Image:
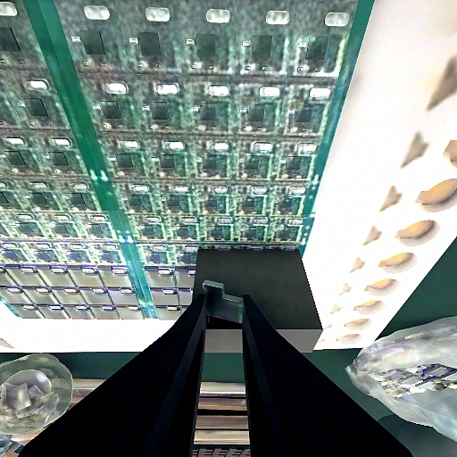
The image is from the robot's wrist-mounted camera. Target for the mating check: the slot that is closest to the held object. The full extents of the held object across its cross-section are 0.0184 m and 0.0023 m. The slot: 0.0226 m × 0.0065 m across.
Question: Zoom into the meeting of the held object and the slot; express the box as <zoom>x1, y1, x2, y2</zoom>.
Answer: <zoom>140, 250, 280, 390</zoom>
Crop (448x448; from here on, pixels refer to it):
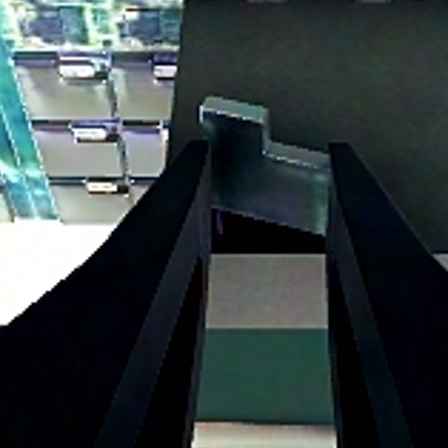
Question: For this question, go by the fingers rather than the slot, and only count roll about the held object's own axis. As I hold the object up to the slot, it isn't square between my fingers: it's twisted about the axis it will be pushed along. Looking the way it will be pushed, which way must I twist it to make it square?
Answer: Counterclockwise
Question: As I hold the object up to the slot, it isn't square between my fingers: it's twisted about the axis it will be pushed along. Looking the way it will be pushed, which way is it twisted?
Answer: Clockwise
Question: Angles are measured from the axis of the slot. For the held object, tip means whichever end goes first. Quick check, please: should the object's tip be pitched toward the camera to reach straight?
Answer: No
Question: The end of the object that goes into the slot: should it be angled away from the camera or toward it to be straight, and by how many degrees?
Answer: Away from the camera, 8°
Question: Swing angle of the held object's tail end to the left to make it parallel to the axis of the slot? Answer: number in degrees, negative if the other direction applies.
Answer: 0
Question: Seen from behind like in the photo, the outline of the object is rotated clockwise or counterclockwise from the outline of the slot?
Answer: clockwise
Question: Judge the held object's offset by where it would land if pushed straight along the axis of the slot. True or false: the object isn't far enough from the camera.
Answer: True
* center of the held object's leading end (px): (269, 215)
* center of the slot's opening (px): (294, 214)
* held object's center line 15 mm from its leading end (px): (268, 143)
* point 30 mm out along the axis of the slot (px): (299, 86)
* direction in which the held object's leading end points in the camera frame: [-0.01, 0.84, 0.55]
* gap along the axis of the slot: 3.7 mm
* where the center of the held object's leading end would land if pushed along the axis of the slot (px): (269, 229)
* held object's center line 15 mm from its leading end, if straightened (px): (269, 155)
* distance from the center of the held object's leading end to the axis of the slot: 4.4 mm
